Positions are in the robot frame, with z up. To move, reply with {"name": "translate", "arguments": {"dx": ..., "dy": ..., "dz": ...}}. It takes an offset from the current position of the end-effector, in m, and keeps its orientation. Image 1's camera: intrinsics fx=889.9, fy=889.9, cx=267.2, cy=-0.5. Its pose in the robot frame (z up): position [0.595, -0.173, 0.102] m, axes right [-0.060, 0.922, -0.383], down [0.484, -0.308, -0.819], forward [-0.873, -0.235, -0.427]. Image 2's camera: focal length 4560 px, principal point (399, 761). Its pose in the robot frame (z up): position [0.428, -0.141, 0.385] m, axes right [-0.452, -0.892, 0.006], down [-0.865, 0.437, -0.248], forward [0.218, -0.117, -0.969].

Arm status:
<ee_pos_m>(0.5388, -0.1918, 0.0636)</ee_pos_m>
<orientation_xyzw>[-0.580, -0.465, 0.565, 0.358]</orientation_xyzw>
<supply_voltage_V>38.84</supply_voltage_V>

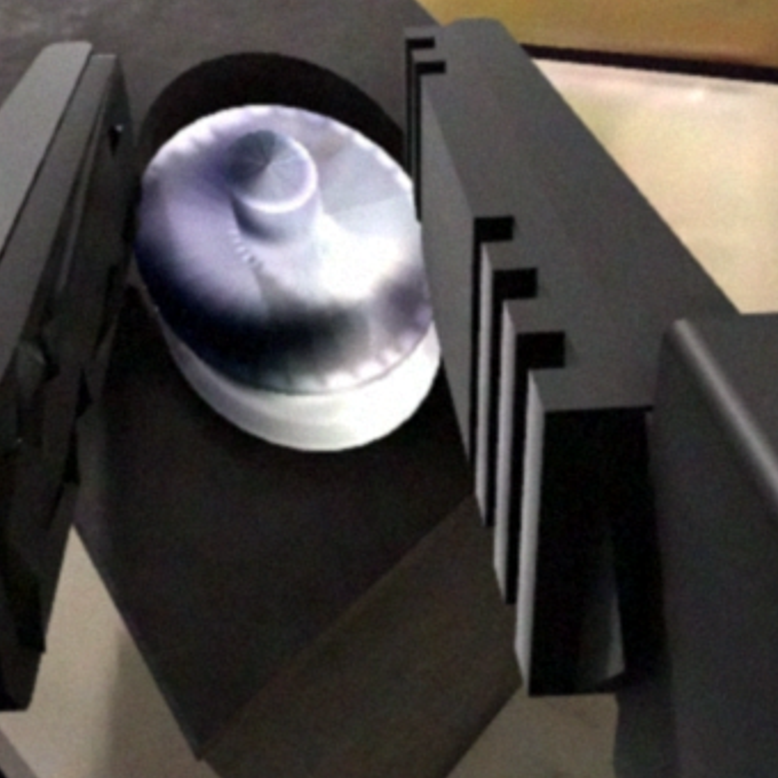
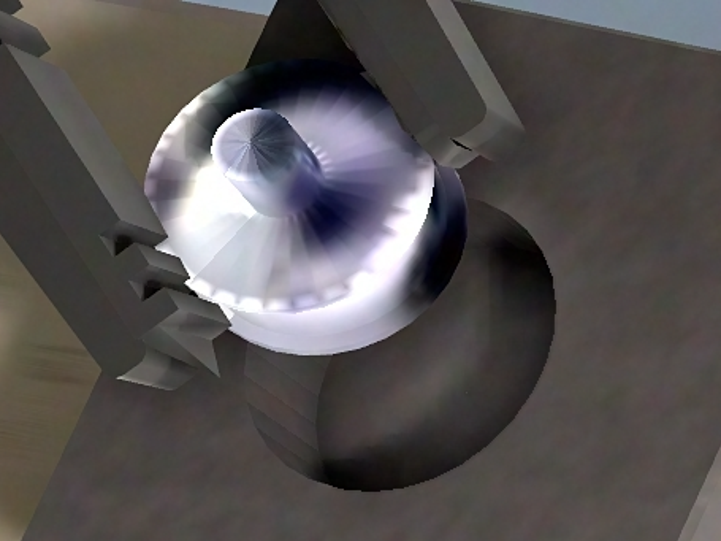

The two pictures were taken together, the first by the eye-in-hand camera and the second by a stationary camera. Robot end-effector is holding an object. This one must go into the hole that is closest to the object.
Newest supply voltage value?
38.84 V
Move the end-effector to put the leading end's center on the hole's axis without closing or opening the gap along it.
{"name": "translate", "arguments": {"dx": -0.0103, "dy": 0.0007, "dz": 0.0045}}
